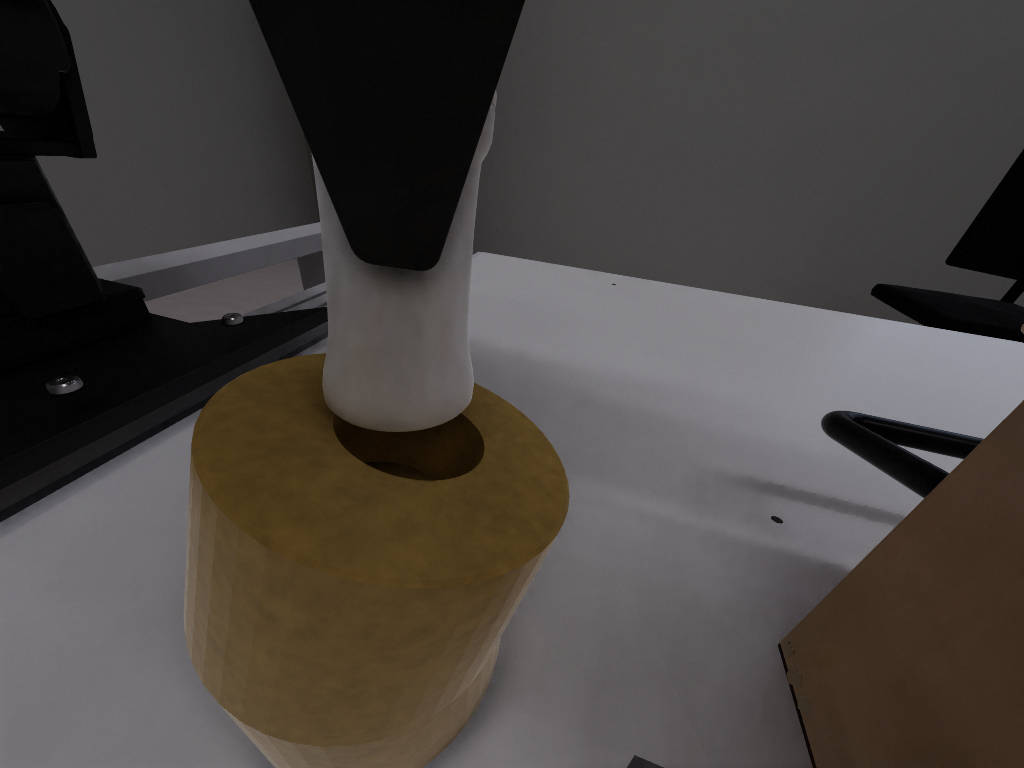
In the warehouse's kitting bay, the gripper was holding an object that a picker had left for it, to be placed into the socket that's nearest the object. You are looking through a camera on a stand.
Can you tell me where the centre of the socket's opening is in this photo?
x=414, y=429
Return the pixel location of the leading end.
x=402, y=394
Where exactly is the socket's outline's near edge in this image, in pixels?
x=402, y=477
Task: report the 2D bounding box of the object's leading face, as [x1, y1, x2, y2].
[324, 365, 471, 435]
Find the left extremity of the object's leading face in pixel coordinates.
x=329, y=389
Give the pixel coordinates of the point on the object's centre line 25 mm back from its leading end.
x=401, y=278
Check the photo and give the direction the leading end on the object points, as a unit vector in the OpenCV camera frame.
[-0.13, 0.88, 0.45]
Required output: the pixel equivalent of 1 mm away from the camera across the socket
2.6
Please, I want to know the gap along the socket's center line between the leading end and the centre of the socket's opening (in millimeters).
4 mm
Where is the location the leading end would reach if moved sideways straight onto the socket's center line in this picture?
x=418, y=414
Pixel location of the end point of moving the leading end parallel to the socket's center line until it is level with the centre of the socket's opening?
x=398, y=409
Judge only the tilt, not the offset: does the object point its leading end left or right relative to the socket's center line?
Right
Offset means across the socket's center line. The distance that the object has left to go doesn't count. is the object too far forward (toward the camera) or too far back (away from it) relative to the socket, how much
too far back, 6 mm
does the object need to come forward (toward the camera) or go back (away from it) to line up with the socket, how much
forward, 6 mm
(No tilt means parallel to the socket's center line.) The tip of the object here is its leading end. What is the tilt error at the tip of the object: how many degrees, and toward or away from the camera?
3° away from the camera
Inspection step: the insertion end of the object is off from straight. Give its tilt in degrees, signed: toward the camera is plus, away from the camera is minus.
-3°
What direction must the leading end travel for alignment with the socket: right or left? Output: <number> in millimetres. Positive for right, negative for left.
4
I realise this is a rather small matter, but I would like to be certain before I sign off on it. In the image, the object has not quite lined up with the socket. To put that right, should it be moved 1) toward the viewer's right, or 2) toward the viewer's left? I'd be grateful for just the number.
1
